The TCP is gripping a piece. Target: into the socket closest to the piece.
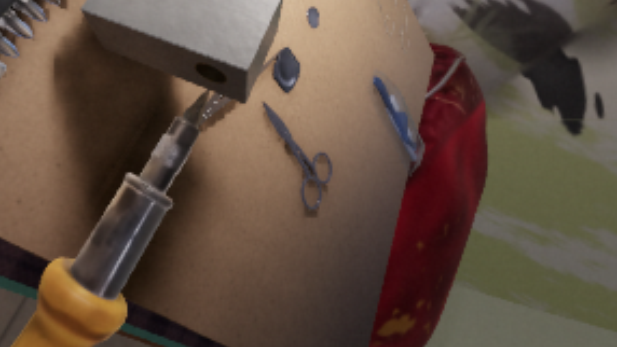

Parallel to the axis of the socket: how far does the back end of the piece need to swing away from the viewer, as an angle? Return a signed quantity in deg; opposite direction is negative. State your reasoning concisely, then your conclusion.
If it were straight, the piece would be seen about 69° from end-on
It's seen about 76° from end-on
Its back end leans 76 - 69 = 7° away from the viewer, so its leading end points toward the viewer
=> -7
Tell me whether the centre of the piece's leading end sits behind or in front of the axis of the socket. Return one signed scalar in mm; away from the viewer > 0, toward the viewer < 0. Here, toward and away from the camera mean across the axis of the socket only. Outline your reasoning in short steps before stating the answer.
Leading end at [208, 90], socket at [210, 73]
Gap along the axis ≈ 3.3 mm
Pushed straight in, it lands at [212, 83]
Its miss has a component of 7.8 px away from the viewer
Scale that way ≈ 1.07 px/mm
Offset = 7.8 / 1.07 = 7.3 mm
=> 7.3
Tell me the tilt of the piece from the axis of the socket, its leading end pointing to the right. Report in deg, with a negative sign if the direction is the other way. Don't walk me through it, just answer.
4
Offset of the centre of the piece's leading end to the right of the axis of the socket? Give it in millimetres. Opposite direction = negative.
2.2
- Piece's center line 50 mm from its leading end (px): [131, 219]
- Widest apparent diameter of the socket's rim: 34 px
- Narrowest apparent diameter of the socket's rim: 13 px
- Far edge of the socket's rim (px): [207, 79]
